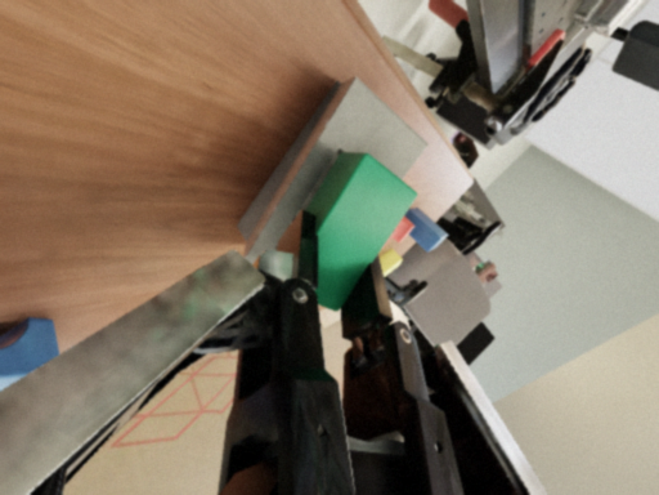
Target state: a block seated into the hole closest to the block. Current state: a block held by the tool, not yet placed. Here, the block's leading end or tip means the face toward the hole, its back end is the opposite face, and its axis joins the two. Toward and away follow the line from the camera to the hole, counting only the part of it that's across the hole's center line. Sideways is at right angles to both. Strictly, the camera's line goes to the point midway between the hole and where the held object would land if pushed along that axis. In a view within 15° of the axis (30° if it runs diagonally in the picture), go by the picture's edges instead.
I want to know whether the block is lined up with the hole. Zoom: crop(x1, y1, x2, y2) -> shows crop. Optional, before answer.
crop(190, 110, 410, 330)
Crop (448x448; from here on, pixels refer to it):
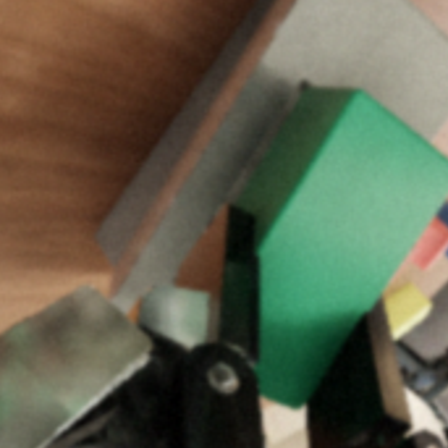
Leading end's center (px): (285, 228)
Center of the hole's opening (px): (280, 218)
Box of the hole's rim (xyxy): [168, 76, 397, 331]
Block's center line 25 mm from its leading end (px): (320, 261)
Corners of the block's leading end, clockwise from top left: (306, 83), (397, 152), (268, 350), (171, 306)
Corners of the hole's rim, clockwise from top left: (303, 76), (397, 147), (262, 331), (168, 285)
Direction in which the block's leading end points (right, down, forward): [-0.27, -0.35, 0.89]
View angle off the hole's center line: 22.9°
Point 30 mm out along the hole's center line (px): (307, 269)
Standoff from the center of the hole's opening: 7 mm
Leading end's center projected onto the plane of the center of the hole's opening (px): (279, 218)

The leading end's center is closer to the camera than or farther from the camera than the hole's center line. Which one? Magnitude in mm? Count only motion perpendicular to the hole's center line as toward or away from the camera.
0 mm

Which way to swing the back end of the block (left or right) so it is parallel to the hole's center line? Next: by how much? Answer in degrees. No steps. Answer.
Left, 7.3°
